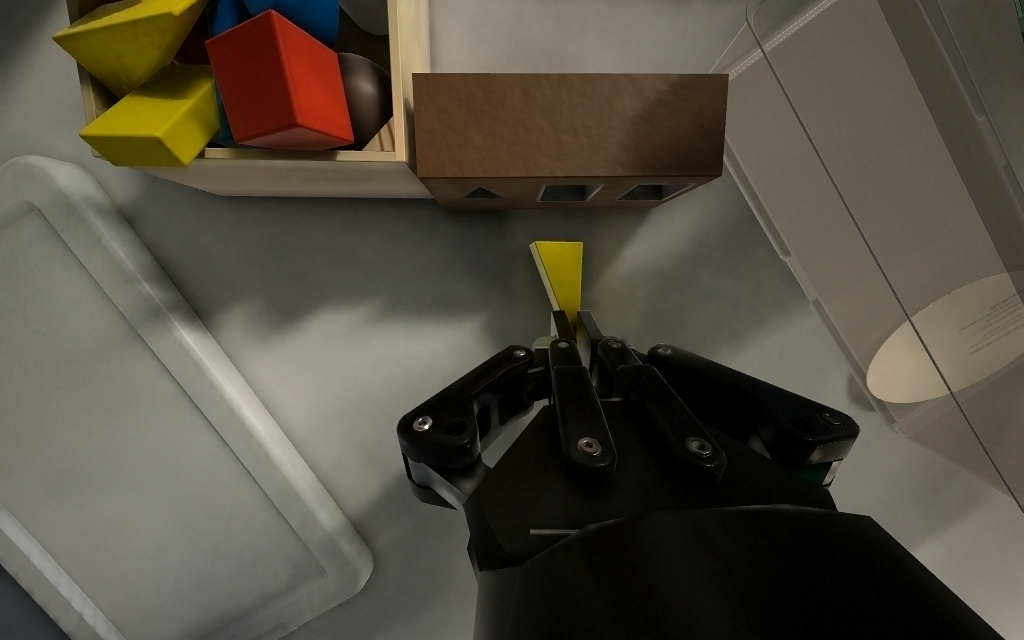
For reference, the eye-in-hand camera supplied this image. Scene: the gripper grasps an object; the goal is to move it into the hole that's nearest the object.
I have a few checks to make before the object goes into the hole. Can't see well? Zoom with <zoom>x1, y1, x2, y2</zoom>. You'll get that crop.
<zoom>470, 150, 650, 330</zoom>
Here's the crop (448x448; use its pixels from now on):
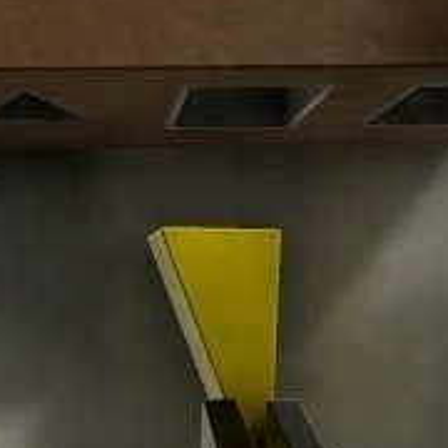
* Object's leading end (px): (209, 232)
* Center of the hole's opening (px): (242, 109)
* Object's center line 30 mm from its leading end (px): (204, 365)
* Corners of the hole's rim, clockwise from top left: (189, 88), (326, 87), (285, 126), (171, 127)
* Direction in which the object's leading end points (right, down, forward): [0.01, -0.98, -0.18]
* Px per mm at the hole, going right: 4.8
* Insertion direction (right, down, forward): [-0.02, -0.99, -0.13]
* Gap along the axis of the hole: 24.9 mm
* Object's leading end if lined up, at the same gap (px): (241, 228)
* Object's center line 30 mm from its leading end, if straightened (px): (209, 365)
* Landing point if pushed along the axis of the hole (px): (209, 117)
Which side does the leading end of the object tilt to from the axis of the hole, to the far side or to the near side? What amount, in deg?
Near side, 2°
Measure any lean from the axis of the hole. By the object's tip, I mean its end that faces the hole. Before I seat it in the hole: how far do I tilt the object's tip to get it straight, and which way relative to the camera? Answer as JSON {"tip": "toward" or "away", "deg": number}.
{"tip": "away", "deg": 2}
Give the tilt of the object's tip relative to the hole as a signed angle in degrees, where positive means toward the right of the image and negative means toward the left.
+2°
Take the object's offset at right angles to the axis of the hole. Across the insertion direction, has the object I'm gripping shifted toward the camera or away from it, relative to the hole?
It has shifted away from the camera.
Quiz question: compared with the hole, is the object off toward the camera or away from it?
Away from it
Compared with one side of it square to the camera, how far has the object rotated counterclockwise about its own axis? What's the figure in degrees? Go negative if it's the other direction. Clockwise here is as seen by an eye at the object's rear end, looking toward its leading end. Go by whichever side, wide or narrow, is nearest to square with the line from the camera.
-10
